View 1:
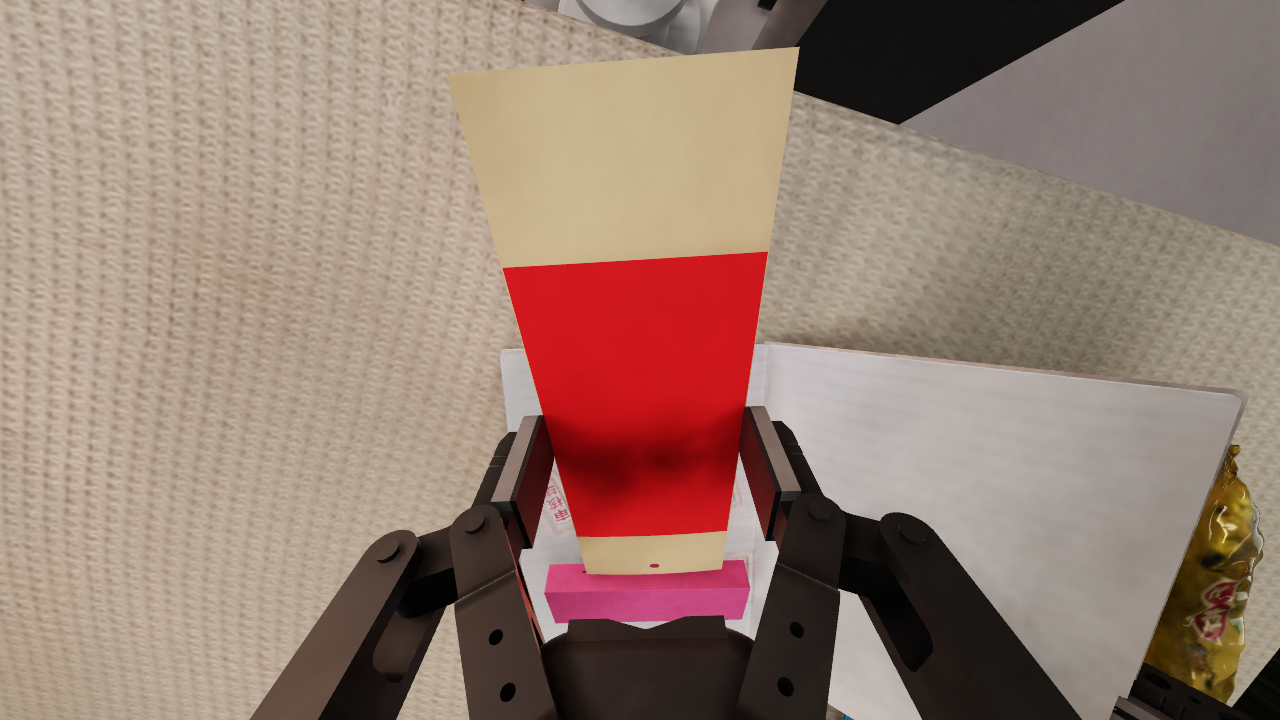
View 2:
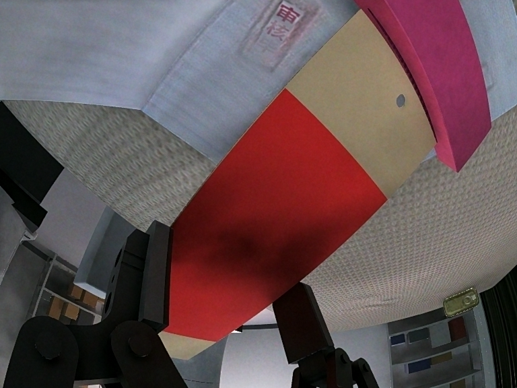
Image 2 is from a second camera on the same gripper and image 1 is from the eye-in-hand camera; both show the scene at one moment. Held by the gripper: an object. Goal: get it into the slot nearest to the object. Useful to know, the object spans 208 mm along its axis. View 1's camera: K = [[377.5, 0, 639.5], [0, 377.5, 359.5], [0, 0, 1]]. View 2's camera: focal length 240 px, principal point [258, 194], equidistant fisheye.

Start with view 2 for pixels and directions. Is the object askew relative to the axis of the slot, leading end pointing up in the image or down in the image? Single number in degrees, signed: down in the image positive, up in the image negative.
-1
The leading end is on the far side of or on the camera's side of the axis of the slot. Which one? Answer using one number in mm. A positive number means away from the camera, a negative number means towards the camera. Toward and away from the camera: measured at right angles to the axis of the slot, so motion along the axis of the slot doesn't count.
-3.1
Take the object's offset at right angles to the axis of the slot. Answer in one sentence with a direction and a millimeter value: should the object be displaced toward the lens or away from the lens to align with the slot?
It should be displaced 3.1 mm away from the lens.
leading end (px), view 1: [654, 572]
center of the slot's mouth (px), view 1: [649, 571]
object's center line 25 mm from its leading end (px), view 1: [652, 547]
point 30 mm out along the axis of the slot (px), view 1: [647, 540]
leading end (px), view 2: [412, 86]
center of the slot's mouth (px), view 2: [415, 86]
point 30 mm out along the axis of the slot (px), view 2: [367, 138]
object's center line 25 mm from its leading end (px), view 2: [372, 133]
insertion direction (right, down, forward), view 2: [0.67, -0.69, -0.28]
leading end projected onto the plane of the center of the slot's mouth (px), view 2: [416, 82]
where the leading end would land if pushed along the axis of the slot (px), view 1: [654, 575]
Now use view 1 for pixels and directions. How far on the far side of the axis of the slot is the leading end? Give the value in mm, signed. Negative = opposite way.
-1.8
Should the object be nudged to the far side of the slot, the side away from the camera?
Yes
